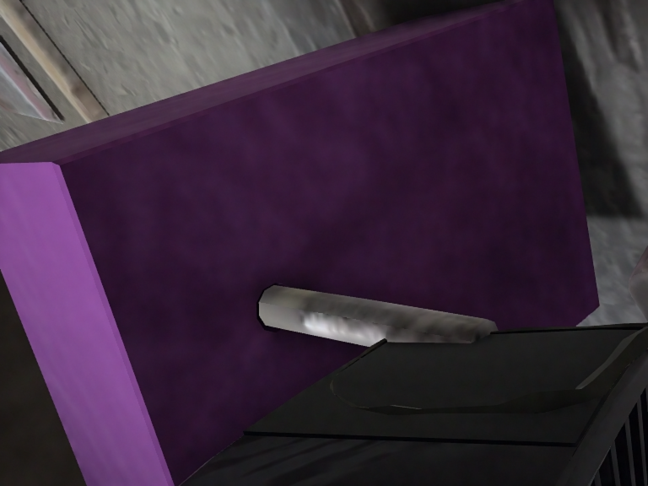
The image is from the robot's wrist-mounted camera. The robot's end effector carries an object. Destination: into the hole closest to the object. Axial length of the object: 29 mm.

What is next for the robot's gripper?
Swing the object's rear end 3° toward the viewer, pivoting on its leading end. Move the object 0.7 mm away from the viewer. Then guide it straight in.
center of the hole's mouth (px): [276, 307]
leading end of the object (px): [274, 306]
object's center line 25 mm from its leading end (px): [449, 340]
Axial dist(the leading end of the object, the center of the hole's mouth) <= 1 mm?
yes
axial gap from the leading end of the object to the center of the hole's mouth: 0.4 mm
